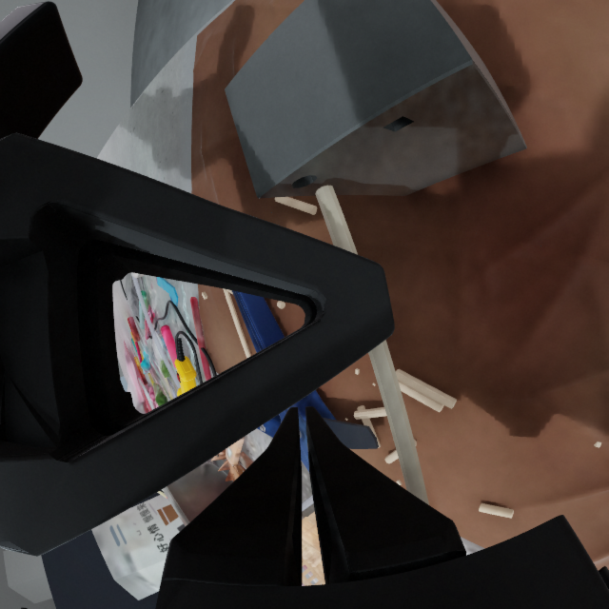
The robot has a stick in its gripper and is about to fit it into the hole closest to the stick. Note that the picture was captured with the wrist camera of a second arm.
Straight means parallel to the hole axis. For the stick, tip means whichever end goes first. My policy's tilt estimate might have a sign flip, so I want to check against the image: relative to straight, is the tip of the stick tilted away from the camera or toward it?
The tip is tilted away from the camera.

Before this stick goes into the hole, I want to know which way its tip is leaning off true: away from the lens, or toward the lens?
Away from the lens

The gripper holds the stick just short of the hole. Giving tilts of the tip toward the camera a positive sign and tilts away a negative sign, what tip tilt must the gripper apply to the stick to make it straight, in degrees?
+8°

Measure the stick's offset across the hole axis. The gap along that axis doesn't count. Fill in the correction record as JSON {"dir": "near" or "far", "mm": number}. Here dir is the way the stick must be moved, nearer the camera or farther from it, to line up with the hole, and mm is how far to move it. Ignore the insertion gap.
{"dir": "near", "mm": 2.2}

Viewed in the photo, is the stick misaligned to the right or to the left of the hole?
Right

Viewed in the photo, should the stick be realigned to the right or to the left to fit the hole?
Left

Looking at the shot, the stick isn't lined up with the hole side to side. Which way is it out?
Right
